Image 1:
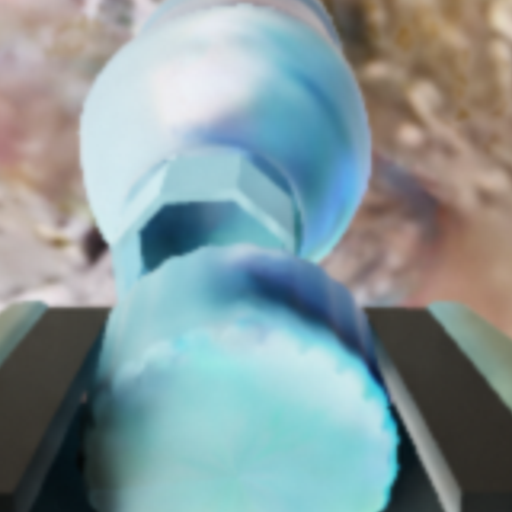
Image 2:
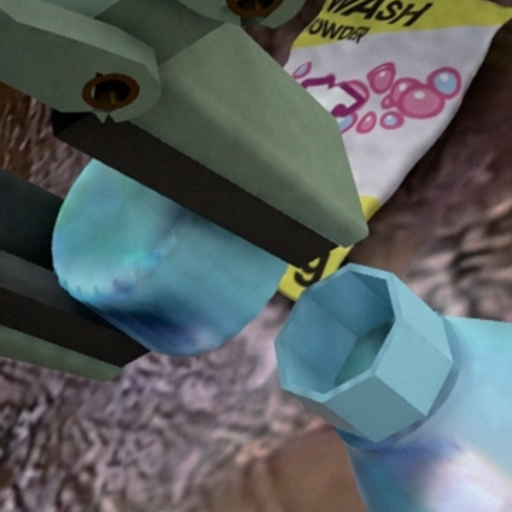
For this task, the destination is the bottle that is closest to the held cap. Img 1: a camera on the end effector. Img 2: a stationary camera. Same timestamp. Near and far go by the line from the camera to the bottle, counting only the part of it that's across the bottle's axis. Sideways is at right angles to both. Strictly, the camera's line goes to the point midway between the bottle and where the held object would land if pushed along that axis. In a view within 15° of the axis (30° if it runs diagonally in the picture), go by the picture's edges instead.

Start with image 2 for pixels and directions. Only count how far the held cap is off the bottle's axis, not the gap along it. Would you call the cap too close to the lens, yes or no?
No
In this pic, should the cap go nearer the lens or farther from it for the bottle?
Nearer
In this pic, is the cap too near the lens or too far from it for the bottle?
Too far
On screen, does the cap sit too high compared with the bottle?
No
